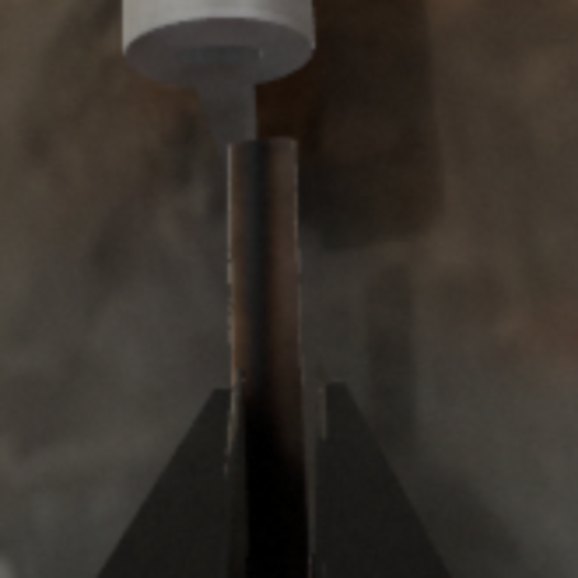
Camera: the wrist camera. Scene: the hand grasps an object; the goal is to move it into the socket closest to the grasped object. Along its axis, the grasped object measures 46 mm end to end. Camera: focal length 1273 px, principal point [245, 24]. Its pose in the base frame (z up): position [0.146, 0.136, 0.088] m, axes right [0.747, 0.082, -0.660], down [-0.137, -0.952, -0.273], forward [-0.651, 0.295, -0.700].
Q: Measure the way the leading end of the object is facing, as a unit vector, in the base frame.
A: [-0.14, 0.99, 0.02]
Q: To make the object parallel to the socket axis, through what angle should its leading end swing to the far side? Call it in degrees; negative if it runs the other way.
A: 2
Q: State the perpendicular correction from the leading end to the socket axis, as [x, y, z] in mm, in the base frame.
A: [1.6, 0.3, 5.9]
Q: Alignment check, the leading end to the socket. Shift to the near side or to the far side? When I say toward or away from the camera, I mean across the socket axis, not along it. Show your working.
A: Leading end at [261, 141], socket at [219, 54]
Gap along the axis ≈ 4.3 mm
Pushed straight in, it lands at [258, 83]
Its miss has a component of 29.7 px to the far side
Scale that way ≈ 5.36 px/mm
Offset = 29.7 / 5.36 = 5.5 mm
Final answer: near side
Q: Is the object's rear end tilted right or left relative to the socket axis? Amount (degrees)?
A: 0°
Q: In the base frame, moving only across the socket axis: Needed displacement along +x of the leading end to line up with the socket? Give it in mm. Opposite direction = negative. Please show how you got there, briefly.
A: Move right ≈ -2.6 mm, along [0.75, 0.12, -0.65]
Move to the far side ≈ -5.5 mm, along [-0.65, -0.10, -0.76]
x: -2.6 × 0.75 + -5.5 × -0.65 = 1.6 mm
Final answer: 1.6
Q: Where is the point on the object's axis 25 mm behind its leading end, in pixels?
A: [276, 536]
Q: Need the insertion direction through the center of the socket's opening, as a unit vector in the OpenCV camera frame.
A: [-0.04, -0.92, 0.39]
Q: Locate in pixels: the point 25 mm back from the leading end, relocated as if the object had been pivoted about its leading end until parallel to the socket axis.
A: [278, 535]
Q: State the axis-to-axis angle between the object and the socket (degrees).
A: 2°
